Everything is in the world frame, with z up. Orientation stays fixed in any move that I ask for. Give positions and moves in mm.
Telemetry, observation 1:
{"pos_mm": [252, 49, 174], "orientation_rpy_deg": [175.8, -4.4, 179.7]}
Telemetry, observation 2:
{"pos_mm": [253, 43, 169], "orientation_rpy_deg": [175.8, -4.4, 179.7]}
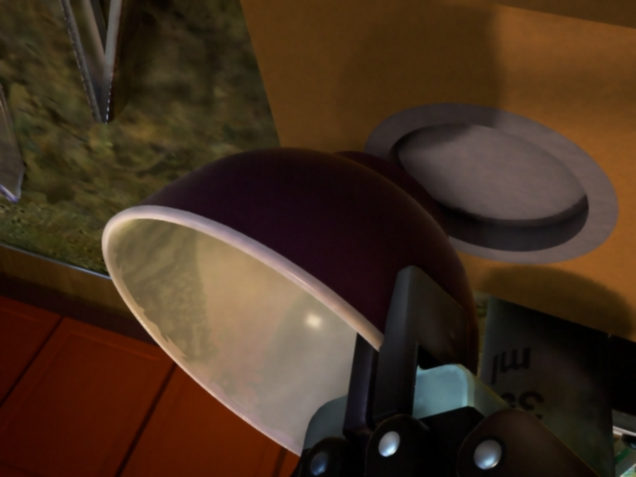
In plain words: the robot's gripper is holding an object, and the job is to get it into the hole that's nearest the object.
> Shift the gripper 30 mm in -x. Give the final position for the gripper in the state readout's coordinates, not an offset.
[223, 43, 169]
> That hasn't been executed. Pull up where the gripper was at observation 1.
[252, 49, 174]
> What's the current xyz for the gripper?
[253, 43, 169]
